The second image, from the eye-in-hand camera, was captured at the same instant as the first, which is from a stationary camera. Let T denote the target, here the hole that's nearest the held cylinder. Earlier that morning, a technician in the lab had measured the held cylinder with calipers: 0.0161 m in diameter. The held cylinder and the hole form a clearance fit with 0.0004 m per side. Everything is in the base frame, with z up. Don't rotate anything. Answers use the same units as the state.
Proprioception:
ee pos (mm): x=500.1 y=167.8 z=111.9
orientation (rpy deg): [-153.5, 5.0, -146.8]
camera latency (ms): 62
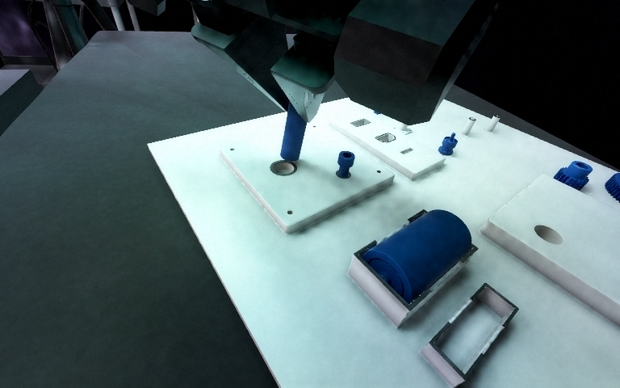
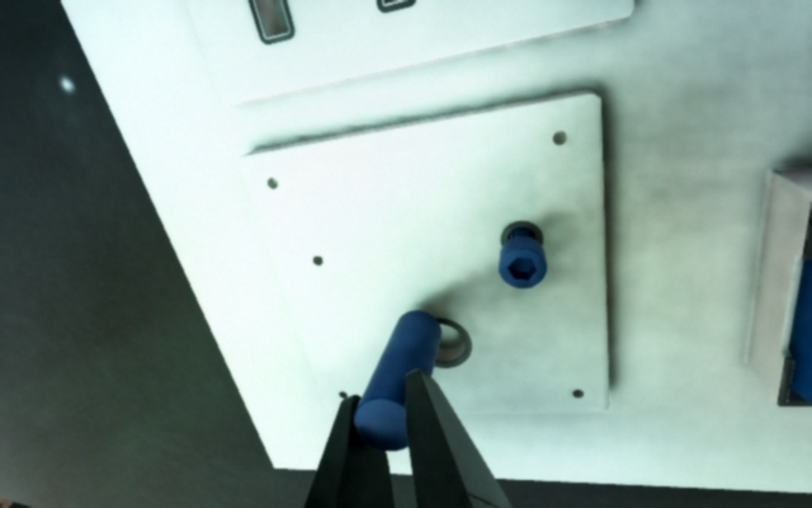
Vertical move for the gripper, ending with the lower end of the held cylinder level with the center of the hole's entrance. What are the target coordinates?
x=500.1 y=167.8 z=107.2

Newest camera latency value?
62 ms

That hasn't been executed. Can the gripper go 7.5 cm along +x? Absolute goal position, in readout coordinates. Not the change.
x=575.1 y=167.8 z=111.9
